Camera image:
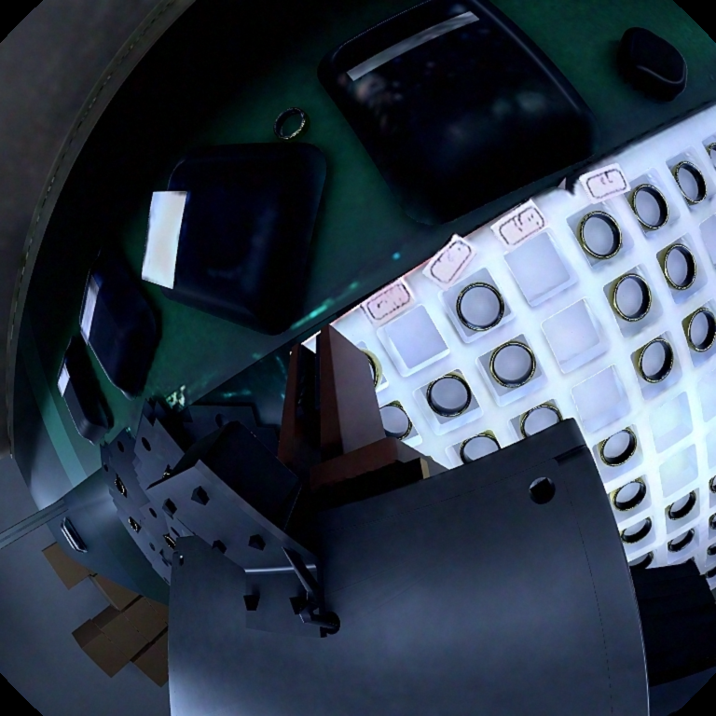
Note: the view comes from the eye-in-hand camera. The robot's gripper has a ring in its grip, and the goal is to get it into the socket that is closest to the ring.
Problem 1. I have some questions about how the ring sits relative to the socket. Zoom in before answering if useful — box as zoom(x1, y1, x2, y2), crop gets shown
zoom(290, 260, 450, 420)
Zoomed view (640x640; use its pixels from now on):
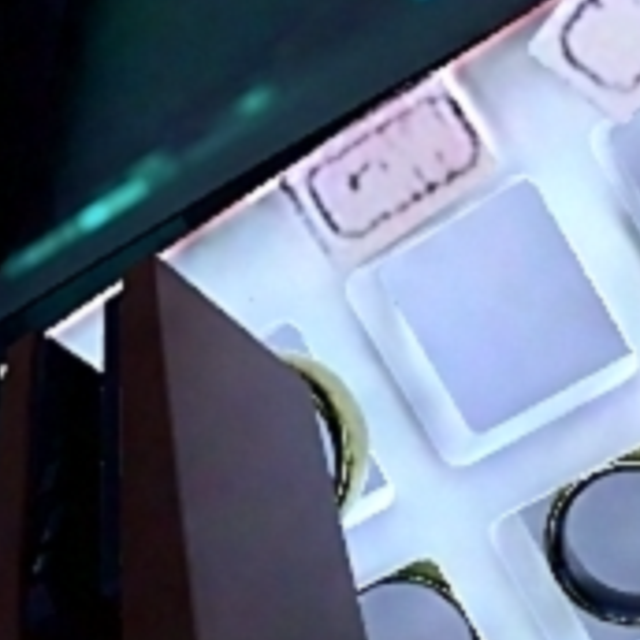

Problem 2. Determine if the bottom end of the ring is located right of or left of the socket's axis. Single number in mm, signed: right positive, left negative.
+8

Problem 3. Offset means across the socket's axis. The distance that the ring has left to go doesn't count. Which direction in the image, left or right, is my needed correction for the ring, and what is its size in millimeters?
Left, 8 mm

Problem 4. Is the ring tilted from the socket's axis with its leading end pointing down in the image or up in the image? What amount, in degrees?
down, 4 degrees

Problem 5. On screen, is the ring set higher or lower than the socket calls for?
higher

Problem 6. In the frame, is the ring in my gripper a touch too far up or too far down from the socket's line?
up
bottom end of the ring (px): [277, 445]
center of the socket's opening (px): [259, 454]
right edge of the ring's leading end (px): [372, 456]
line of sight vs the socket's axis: 27 degrees
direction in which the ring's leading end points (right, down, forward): [0.38, -0.15, 0.91]
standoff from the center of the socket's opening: 14 mm
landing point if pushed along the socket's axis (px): [317, 415]
